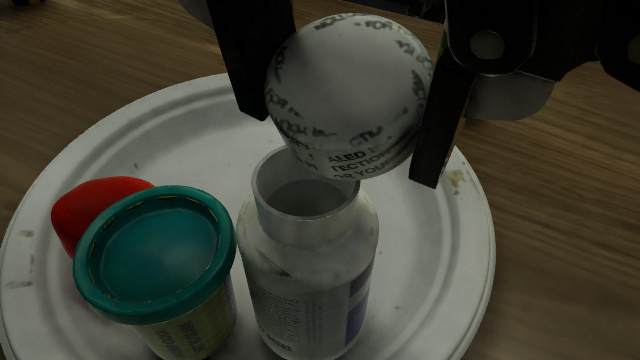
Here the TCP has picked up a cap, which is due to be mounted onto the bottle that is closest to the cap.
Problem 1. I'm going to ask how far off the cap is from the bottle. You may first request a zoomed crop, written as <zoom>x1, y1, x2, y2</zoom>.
<zoom>160, 0, 510, 350</zoom>
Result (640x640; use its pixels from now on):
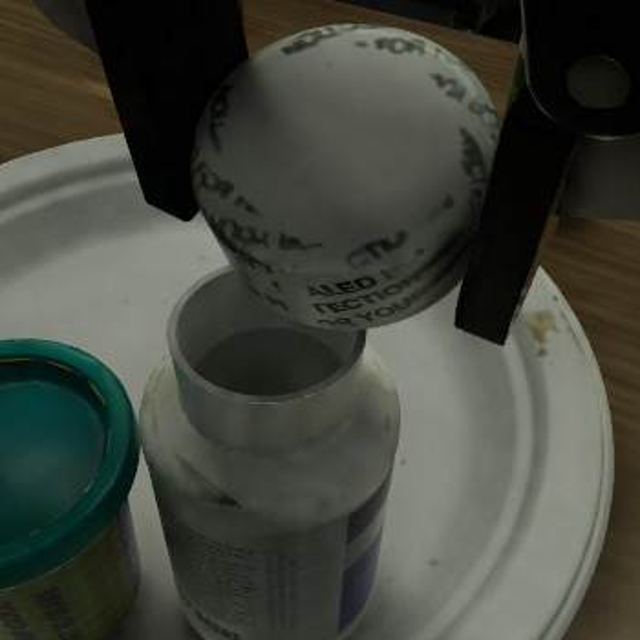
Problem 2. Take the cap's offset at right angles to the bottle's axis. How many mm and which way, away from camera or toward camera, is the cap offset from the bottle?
6.5 mm away from the camera.
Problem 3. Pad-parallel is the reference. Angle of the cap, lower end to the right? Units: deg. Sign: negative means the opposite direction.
0
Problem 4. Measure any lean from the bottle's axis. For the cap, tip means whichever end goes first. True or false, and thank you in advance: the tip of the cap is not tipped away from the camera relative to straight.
False
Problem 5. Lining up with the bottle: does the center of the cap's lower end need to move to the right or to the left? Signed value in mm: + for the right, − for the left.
-12.6
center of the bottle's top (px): (267, 324)
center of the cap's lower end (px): (353, 212)
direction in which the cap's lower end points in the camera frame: [0.14, 0.39, 0.91]
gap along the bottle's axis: 17.1 mm
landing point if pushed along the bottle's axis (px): (347, 296)
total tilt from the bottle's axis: 22°
